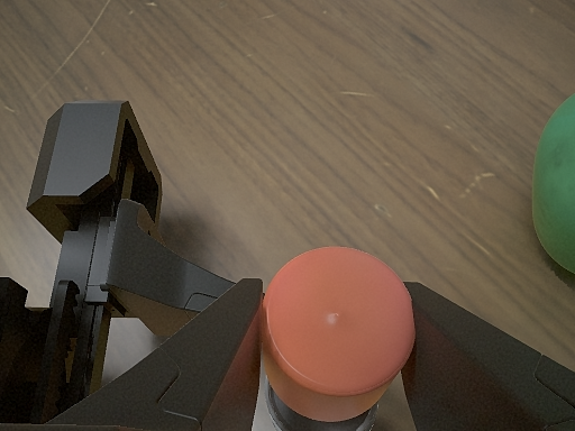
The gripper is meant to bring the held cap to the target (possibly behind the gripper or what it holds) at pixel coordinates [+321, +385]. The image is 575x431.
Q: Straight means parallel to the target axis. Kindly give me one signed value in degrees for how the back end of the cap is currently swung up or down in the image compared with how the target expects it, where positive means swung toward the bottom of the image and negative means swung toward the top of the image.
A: -3.8°
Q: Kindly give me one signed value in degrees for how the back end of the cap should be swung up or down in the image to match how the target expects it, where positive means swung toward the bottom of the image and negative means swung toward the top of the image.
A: +3.8°
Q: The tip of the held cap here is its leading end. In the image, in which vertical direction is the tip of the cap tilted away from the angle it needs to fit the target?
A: Down
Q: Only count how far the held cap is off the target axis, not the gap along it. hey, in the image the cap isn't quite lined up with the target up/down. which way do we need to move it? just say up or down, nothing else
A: down
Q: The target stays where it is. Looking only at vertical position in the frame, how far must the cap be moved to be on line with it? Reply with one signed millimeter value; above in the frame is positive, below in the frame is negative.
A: -6 mm
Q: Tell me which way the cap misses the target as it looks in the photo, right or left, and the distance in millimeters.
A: Right, 2 millimeters
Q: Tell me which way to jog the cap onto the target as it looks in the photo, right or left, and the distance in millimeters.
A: Left, 2 millimeters
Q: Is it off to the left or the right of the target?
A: right
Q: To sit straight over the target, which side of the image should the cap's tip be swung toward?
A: Right
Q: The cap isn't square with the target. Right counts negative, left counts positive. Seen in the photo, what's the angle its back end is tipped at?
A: -4.8°
